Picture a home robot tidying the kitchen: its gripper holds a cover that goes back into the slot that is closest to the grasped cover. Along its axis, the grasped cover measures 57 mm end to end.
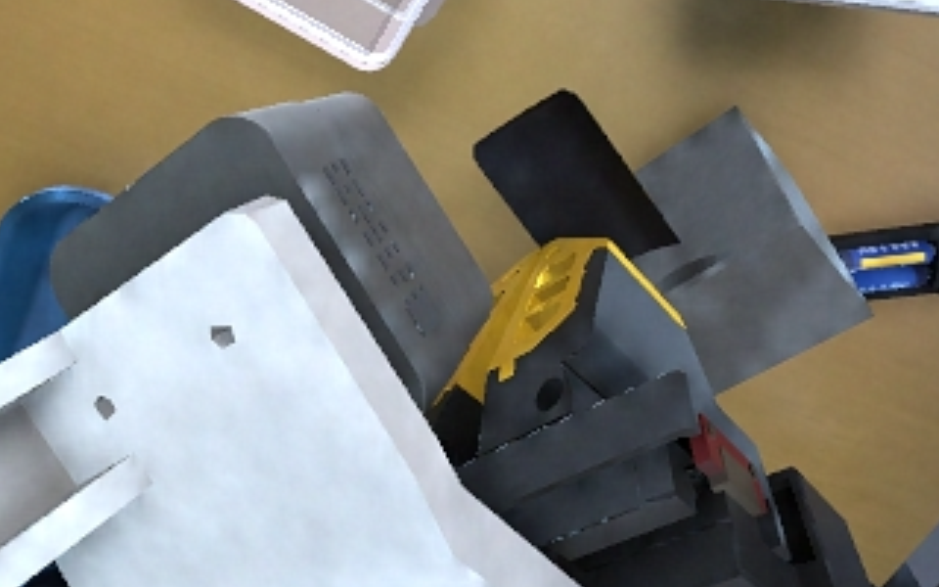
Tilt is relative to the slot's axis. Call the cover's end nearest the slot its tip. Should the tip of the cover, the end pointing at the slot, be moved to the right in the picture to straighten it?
Yes
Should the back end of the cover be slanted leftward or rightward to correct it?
It should be slanted leftward.
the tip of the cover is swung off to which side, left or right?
left
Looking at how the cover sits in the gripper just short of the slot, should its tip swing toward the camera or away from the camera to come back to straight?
Its tip should swing 5° away from the camera.
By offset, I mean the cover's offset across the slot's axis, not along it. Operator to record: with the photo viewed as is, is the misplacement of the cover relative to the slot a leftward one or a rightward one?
Leftward
